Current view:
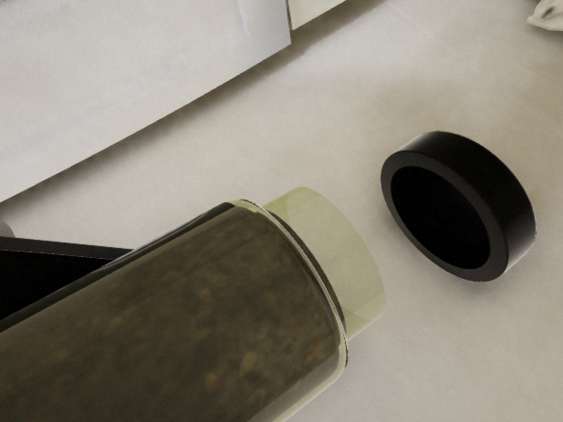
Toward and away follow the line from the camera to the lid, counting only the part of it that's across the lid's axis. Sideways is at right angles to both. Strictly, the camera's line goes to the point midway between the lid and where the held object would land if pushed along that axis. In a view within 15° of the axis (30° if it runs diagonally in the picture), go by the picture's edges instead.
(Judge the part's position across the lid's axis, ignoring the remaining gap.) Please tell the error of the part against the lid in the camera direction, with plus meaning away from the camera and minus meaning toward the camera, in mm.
-16.8 mm
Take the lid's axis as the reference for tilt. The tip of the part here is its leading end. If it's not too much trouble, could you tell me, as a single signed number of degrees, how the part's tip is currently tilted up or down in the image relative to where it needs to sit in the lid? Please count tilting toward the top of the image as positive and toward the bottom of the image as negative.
-3°
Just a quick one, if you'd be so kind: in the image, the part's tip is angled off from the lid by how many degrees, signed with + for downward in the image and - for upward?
+3°
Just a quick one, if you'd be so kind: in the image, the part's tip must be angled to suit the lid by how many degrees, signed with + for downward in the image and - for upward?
-3°
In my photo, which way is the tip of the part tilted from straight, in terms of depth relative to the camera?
Away from the camera
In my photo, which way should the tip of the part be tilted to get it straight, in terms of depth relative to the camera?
Toward the camera
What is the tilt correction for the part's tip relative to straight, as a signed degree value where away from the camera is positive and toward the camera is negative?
-6°
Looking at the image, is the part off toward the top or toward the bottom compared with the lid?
It's off toward the top of the image.
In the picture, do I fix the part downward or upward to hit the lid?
Fix it downward in the picture.
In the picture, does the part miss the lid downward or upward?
It misses upward in the picture.
